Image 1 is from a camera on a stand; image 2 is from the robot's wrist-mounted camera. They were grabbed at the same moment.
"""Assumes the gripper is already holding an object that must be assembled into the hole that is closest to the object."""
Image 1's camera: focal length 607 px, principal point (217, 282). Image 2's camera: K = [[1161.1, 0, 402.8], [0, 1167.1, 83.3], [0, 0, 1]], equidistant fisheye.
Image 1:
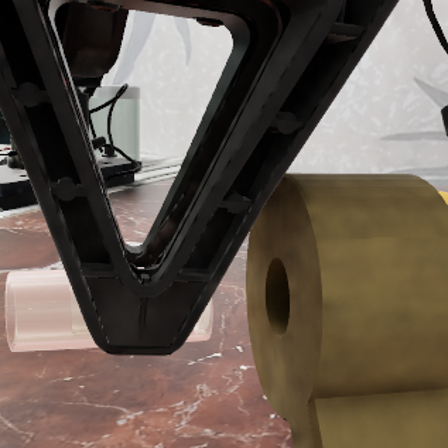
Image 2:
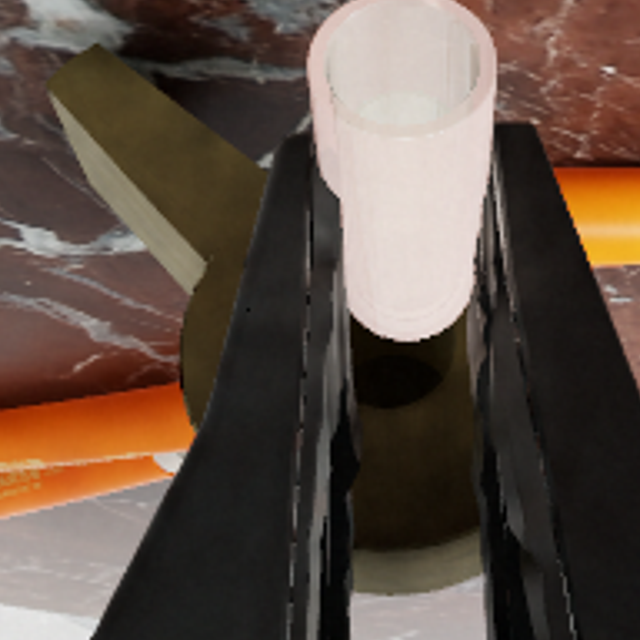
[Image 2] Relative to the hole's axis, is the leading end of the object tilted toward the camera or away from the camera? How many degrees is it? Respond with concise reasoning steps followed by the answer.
Leading end at (406, 275)
30 mm back along its center line: (402, 103)
If it were straight, that would be at (398, 105)
The difference has a component of 1.4 px away from the camera
At about 10.42 px/mm, that's 1.4 / 10.42 = 0.1 mm
Its rear end leans asin(0.1 / 30) = 0° that way
Answer: 0°
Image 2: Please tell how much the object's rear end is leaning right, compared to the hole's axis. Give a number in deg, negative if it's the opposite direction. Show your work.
Leading end at (406, 275)
30 mm back along its center line: (402, 103)
If it were straight, that would be at (398, 105)
The difference has a component of 4.1 px right
At about 12.63 px/mm, that's 4.1 / 12.63 = 0.3 mm
Its rear end leans asin(0.3 / 30) = 1° that way, so its leading end points left
Answer: 1
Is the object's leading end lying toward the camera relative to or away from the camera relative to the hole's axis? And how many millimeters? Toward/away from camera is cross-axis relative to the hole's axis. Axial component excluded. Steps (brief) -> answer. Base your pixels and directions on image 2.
Image 2: leading end at (406, 275), hole at (387, 343)
Image 1: leading end at (206, 303), hole at (276, 297)
Let g be the gap along the axis, d the offset away from image 2's camera, and s the offset to the right in image 2
s ≈ 2.5 mm
In image 2 it looks 6.6 mm out along the axis: 0.39 g + 0.92 d - 0.02 s = 6.6
In image 1 it looks 13.5 mm out along the axis: 0.95 g + 0.09 d + 0.29 s = 13.5
Solving: g = 13.3 mm, d = 1.6 mm
Answer: away, 1.6 mm
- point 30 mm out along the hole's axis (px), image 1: (118, 303)
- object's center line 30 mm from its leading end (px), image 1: (43, 310)
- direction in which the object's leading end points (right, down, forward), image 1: [0.98, -0.03, 0.20]
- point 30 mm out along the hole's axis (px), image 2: (375, 208)
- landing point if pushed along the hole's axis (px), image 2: (408, 329)
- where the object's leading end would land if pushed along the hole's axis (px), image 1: (272, 300)
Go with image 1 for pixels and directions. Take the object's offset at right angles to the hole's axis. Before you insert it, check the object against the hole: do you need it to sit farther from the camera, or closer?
Closer
